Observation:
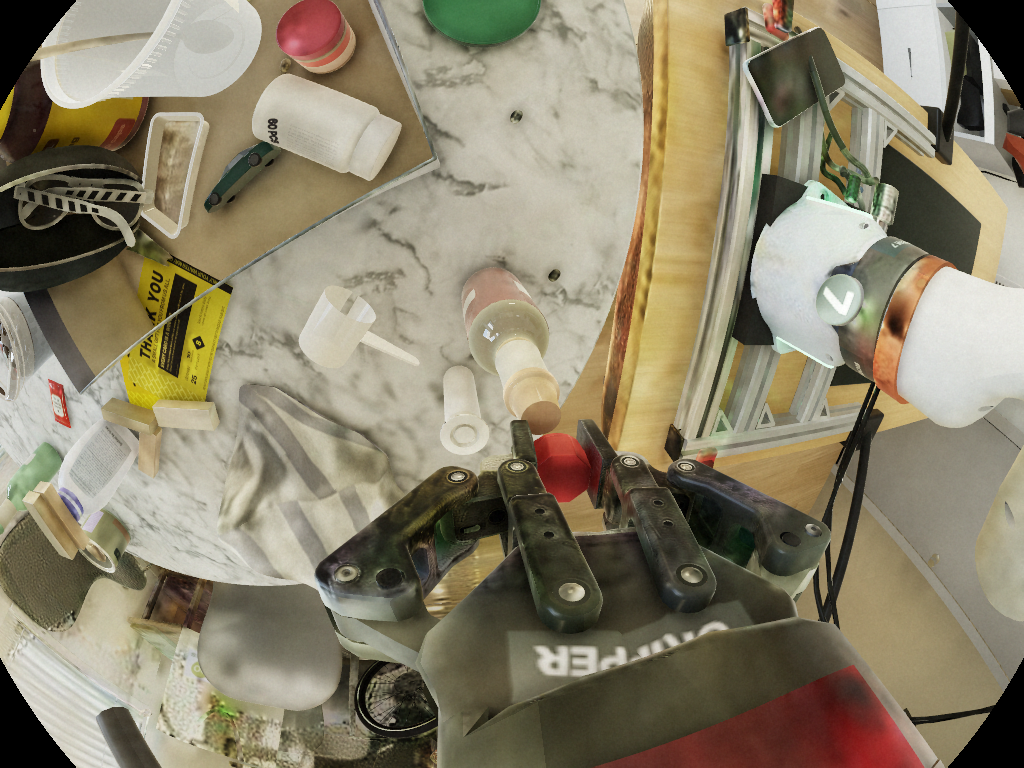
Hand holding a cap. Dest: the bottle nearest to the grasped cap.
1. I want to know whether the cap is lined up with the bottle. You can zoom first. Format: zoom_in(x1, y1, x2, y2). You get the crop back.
zoom_in(470, 390, 610, 530)
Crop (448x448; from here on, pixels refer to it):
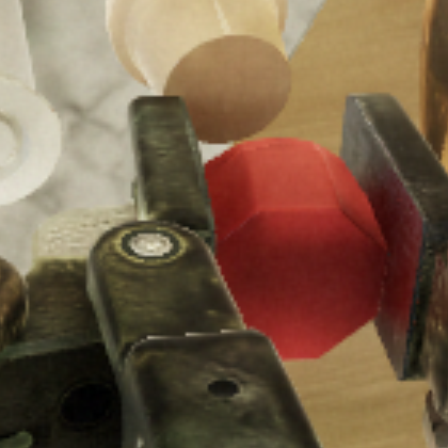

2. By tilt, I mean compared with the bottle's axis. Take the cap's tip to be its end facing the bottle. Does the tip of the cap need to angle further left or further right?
Further left

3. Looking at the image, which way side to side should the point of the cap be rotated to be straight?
Left

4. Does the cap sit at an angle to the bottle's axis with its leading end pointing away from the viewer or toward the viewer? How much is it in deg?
away, 6°

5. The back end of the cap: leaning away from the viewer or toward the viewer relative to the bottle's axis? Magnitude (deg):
toward, 6°

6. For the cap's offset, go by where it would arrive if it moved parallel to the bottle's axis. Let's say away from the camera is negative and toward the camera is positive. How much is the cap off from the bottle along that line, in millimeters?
-8.3 mm

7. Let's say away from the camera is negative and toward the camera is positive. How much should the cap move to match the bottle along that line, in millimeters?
+8.3 mm
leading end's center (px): (269, 216)
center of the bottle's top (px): (228, 91)
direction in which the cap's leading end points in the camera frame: [-0.08, -0.43, 0.90]
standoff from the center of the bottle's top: 16.5 mm
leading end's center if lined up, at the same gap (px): (258, 167)
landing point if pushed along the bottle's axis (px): (239, 139)
